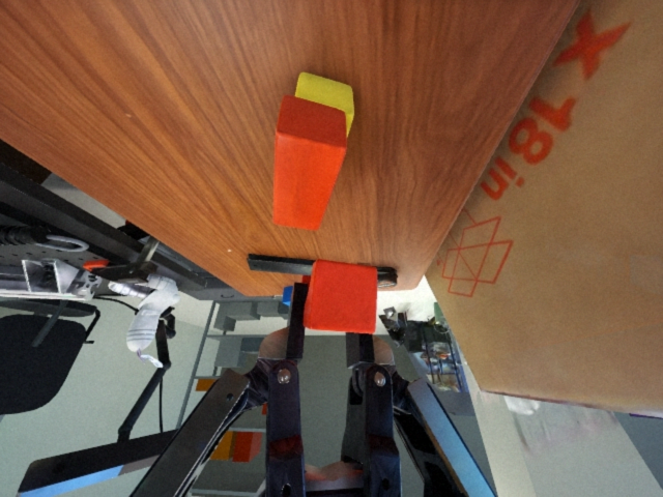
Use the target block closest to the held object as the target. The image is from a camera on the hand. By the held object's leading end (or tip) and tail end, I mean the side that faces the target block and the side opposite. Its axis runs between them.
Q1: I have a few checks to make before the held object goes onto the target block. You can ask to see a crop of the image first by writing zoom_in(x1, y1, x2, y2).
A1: zoom_in(140, 50, 500, 410)
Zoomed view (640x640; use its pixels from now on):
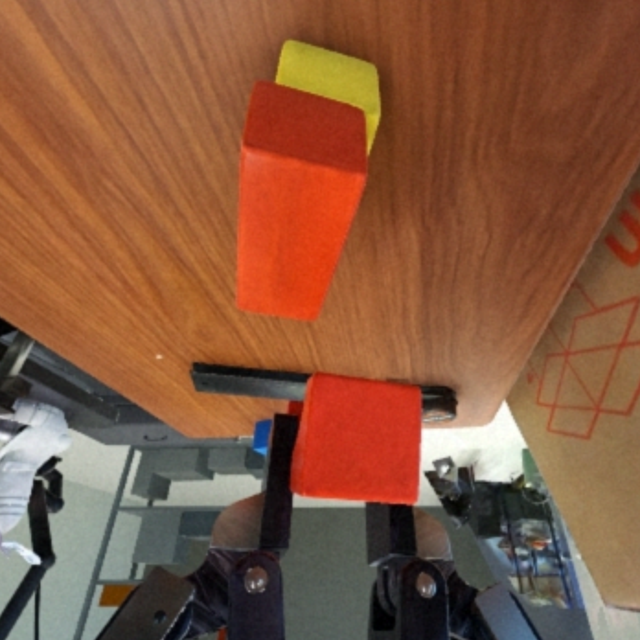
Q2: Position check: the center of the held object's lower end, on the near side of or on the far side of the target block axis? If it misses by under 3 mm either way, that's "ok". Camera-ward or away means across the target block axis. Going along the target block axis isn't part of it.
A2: Far side
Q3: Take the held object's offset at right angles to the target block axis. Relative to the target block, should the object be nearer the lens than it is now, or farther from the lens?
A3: Nearer
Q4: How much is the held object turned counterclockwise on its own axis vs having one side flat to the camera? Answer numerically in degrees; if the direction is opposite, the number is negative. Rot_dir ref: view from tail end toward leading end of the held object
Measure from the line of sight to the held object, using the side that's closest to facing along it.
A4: -13
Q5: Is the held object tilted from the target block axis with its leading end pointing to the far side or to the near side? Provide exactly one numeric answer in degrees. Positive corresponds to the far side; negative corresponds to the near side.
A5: -14
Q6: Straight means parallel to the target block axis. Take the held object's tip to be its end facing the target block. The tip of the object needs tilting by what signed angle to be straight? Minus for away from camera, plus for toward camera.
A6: -14°
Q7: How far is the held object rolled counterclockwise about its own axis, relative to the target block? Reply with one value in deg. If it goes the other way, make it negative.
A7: 0
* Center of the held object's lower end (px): (341, 396)
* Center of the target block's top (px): (288, 258)
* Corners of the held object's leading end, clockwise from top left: (312, 369), (423, 385), (358, 411), (286, 403)
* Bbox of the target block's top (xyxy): [235, 145, 370, 324]
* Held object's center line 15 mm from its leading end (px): (337, 443)
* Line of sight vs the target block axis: 46°
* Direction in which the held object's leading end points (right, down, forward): [0.08, -0.95, 0.29]
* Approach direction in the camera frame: [0.01, -0.86, 0.51]
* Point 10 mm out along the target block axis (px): (286, 285)
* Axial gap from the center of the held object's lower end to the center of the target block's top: 27.7 mm
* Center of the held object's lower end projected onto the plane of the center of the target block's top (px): (342, 325)
